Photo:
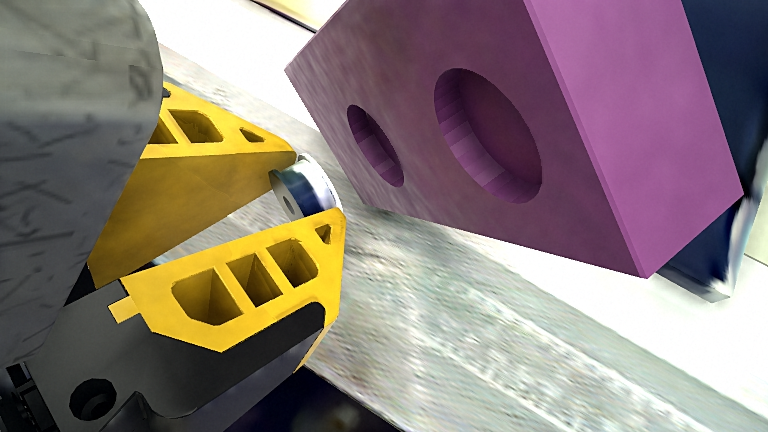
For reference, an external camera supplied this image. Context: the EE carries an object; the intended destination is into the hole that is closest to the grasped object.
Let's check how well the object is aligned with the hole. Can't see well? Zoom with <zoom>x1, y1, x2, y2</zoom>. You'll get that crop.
<zoom>270, 20, 480, 230</zoom>
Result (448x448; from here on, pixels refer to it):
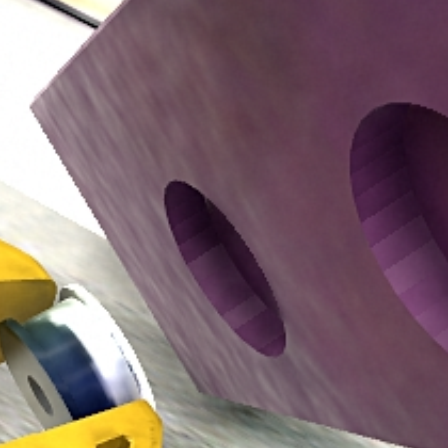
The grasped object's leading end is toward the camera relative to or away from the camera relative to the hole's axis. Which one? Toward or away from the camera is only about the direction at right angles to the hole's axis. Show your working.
Leading end at (109, 357), hole at (223, 271)
Gap along the axis ≈ 19.0 mm
Pushed straight in, it lands at (222, 283)
Its miss has a component of 6.9 px away from the camera
Scale that way ≈ 2.18 px/mm
Offset = 6.9 / 2.18 = 3.2 mm
Final answer: Away
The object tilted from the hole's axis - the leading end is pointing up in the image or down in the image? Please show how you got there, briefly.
Leading end at (109, 357)
10 mm back along its center line: (45, 393)
If it were straight, that would be at (47, 397)
The difference has a component of 4.0 px up in the image
At about 7.63 px/mm, that's 4.0 / 7.63 = 0.5 mm
Its back end leans asin(0.5 / 10) = 3° that way, so its leading end points down in the image
Final answer: Down
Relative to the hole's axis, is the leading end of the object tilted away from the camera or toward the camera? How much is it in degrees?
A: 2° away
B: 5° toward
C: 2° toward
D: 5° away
D
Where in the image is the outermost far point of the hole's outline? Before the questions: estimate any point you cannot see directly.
(199, 287)
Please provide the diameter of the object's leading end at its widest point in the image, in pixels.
164 px
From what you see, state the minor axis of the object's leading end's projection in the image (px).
43 px
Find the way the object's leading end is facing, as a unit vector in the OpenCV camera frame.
[0.80, -0.50, 0.34]
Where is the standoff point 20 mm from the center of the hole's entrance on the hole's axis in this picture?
(101, 350)
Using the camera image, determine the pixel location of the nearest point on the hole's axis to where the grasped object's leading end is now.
(107, 346)
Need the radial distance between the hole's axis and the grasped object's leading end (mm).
3.5 mm
